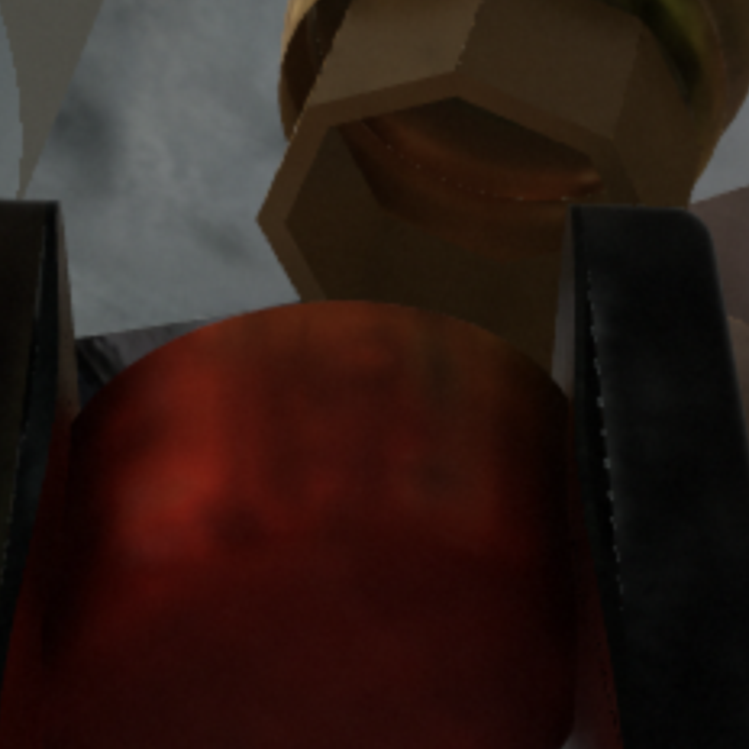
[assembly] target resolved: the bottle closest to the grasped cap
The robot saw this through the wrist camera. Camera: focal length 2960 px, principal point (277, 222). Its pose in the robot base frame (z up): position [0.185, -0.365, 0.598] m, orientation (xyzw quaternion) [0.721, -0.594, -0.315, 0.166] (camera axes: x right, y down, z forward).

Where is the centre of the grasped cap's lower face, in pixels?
(313, 492)
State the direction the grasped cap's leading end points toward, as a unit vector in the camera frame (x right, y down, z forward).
[-0.01, -0.64, 0.77]
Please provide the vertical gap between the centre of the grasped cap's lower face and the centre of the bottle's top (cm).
1.58 cm
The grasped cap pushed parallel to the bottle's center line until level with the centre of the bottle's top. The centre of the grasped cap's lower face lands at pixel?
(390, 280)
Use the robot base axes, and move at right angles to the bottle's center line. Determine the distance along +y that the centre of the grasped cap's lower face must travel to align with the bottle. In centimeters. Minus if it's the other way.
-0.33
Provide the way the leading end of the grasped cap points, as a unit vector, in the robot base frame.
[-0.02, 0.27, -0.96]
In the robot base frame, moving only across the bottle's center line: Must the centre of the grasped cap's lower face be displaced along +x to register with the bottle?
Yes
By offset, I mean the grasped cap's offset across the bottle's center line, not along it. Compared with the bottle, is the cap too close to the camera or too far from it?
Too far
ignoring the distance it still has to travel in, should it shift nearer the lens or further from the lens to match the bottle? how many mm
nearer the lens, 3.9 mm
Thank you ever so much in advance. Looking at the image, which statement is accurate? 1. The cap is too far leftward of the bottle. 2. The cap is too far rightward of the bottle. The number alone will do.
1
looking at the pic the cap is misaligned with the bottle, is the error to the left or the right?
to the left
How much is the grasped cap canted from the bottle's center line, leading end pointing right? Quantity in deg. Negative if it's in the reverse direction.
-15.4
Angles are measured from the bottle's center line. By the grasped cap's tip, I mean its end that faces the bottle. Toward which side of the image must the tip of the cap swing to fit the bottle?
Right
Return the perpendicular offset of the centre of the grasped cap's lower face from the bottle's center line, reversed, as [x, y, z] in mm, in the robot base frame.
[3.6, -3.3, 0.0]
